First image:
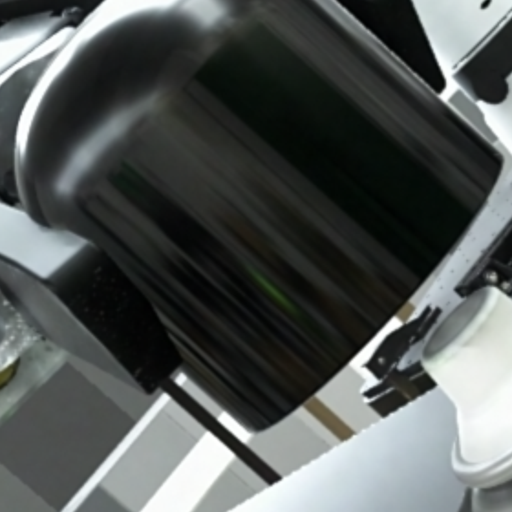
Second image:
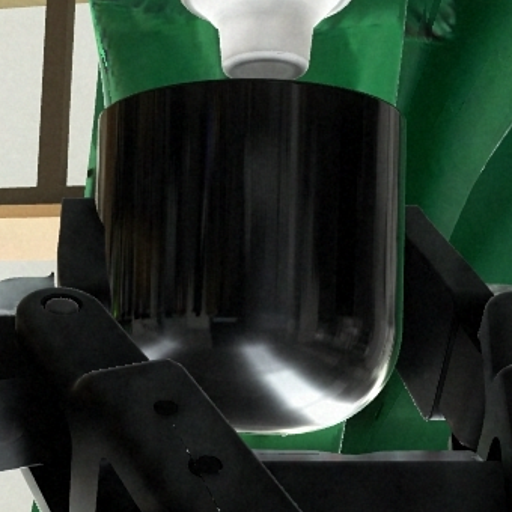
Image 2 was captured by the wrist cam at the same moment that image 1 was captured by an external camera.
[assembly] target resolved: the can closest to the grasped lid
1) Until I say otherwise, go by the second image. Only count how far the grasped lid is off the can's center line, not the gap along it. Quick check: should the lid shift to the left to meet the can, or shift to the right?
It should shift to the right.
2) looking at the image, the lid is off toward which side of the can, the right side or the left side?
the left side
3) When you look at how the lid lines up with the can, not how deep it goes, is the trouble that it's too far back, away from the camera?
No
